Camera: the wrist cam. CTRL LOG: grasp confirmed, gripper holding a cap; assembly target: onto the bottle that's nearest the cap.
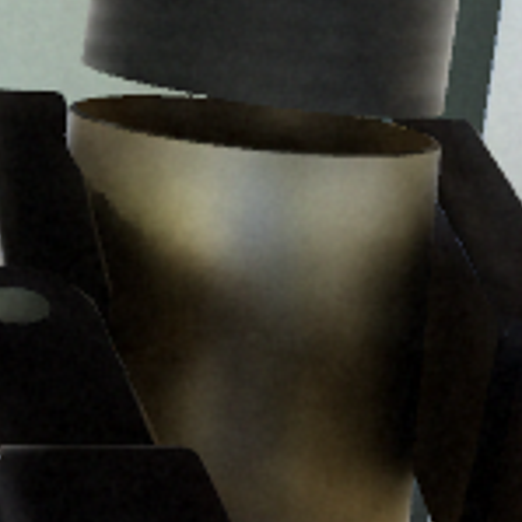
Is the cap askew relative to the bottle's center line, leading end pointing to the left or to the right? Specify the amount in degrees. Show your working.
Leading end at [252, 121]
20 mm back along its center line: [229, 361]
If it were straight, that would be at [219, 360]
The difference has a component of 10.0 px to the right
At about 12.34 px/mm, that's 10.0 / 12.34 = 0.8 mm
Its back end leans asin(0.8 / 20) = 2° that way, so its leading end points to the left
Final answer: Left, 2°

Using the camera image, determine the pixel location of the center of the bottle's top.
[259, 84]

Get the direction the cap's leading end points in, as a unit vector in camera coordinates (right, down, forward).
[0.08, -0.99, -0.06]

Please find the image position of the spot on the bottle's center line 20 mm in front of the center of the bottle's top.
[226, 327]

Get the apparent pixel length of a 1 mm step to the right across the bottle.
12.6

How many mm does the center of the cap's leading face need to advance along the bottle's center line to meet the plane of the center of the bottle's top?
3.3 mm

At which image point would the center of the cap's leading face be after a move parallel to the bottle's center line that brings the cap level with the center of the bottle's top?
[257, 81]
